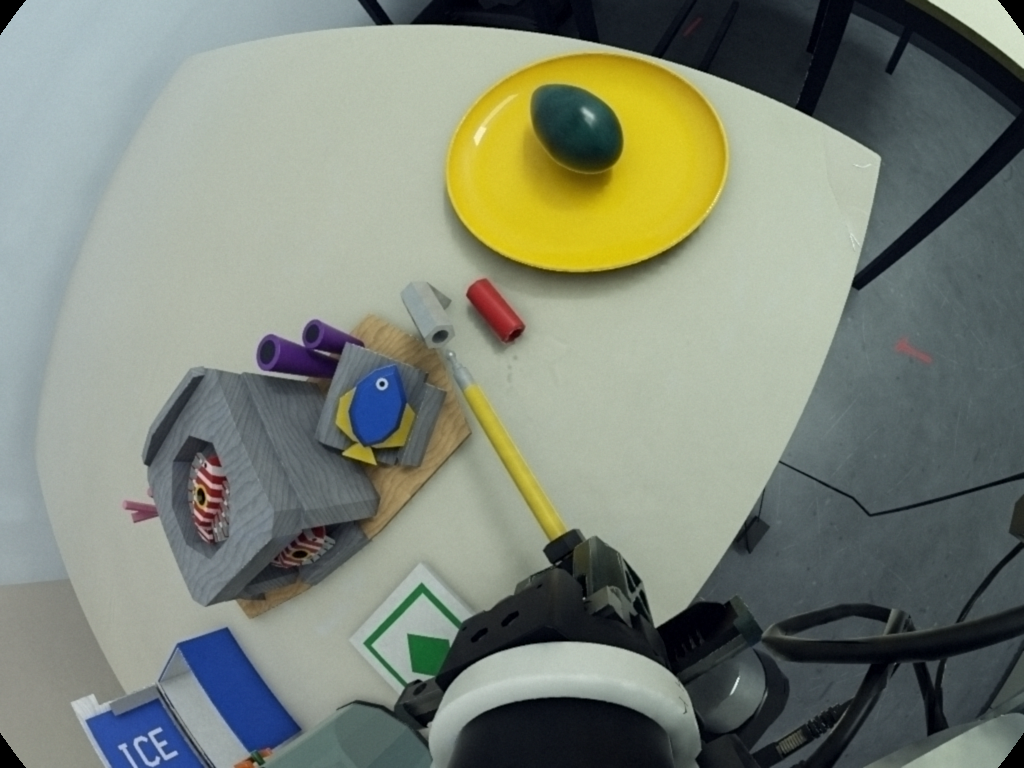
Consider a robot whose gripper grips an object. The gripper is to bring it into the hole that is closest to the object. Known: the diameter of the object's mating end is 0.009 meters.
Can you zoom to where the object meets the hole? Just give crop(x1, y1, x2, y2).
crop(390, 290, 490, 390)
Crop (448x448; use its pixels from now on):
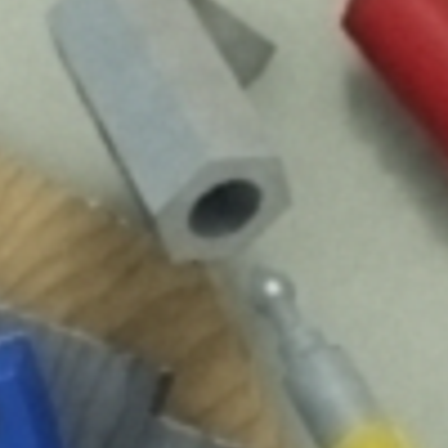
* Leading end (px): (257, 268)
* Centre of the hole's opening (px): (225, 209)
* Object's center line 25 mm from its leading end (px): (343, 417)
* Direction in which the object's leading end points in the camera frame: [-0.49, -0.74, 0.46]
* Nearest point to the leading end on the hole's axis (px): (254, 259)
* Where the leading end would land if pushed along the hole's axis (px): (228, 219)
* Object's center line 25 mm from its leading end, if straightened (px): (343, 415)
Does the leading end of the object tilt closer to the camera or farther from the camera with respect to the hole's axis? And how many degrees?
Closer, 1°
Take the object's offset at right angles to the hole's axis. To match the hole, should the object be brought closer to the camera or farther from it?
Closer
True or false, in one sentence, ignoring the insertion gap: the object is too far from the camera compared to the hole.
True, it is too far from the camera.
